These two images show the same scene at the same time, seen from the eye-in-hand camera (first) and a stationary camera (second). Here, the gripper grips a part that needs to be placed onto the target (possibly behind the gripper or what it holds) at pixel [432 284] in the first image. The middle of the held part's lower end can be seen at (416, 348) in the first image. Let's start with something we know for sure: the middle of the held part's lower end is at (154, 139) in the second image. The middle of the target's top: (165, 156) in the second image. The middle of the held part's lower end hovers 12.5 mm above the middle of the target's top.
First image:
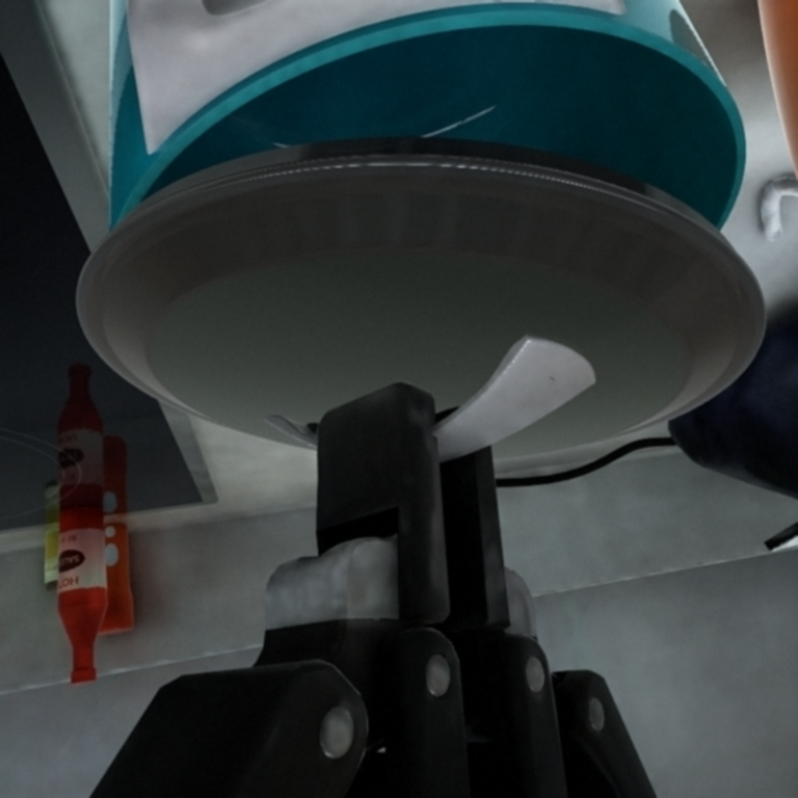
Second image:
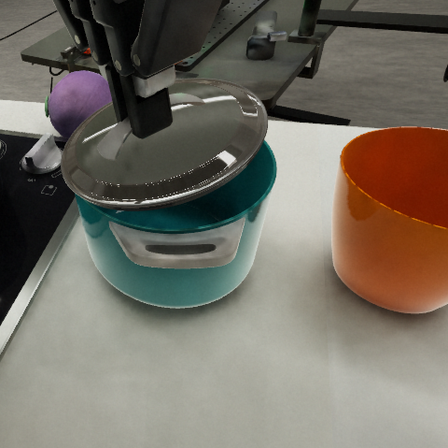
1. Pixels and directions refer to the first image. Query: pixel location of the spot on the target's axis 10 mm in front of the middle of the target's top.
(443, 330)
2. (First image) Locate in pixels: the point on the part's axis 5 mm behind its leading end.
(415, 373)
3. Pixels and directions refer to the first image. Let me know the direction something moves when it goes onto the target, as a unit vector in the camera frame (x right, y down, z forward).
[-0.18, -0.91, 0.38]
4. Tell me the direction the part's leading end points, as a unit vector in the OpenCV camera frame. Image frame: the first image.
[0.04, -0.93, 0.35]
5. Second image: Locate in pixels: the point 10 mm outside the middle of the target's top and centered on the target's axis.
(165, 143)
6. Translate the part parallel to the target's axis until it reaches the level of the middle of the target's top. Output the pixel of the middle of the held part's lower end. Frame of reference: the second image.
(155, 156)
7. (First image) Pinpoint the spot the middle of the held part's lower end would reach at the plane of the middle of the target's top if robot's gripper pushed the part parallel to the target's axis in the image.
(403, 290)
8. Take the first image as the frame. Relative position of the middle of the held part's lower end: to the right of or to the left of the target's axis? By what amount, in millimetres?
5.6 mm left
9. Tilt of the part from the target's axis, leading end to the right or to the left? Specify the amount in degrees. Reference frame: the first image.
13.1° right
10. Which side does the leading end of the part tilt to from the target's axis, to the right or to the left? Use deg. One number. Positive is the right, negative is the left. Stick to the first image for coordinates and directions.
13.1
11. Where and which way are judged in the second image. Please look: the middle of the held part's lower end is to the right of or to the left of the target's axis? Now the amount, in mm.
5.6 mm left
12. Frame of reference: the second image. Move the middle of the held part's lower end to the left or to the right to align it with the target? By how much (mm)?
5.6 mm right
